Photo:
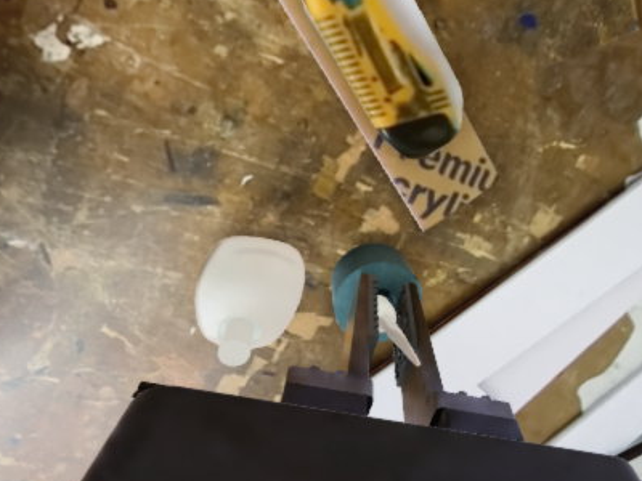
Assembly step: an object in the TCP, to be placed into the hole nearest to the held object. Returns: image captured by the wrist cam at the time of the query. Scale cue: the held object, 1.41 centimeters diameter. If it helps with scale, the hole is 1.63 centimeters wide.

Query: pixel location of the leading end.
(376, 310)
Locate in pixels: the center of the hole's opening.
(379, 303)
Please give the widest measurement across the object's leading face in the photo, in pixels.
31 px
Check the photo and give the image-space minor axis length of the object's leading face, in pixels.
29 px
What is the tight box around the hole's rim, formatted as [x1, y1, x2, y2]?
[362, 288, 395, 318]
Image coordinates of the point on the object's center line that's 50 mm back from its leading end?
(398, 338)
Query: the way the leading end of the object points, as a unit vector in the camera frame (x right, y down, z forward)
[-0.18, 0.09, 0.98]
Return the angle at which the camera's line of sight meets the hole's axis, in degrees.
32 deg
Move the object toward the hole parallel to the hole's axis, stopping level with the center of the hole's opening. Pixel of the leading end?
(374, 304)
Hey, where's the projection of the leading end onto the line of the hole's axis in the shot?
(381, 309)
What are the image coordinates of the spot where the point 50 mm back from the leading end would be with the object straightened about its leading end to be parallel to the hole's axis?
(398, 384)
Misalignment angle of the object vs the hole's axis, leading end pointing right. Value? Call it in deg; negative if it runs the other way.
-5
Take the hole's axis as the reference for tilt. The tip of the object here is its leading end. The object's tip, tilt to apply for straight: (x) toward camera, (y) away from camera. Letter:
x
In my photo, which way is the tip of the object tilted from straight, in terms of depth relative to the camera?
Away from the camera
